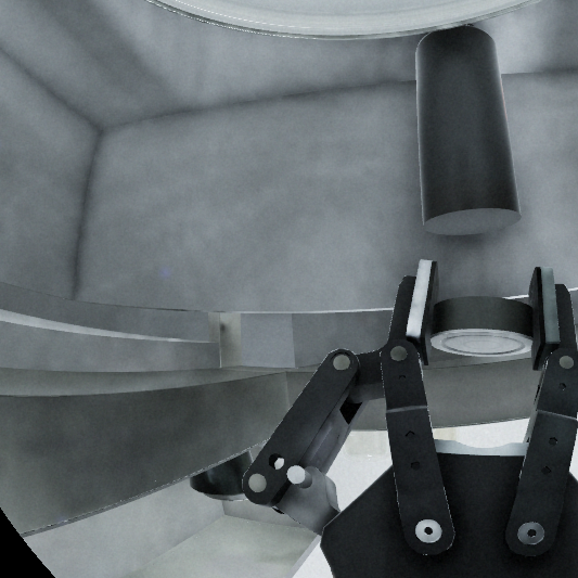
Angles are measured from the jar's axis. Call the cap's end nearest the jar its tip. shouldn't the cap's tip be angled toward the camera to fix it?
yes
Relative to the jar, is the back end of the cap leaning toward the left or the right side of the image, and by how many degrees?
Toward the left side, 8 degrees
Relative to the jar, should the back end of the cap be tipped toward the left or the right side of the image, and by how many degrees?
Toward the right side, 8 degrees
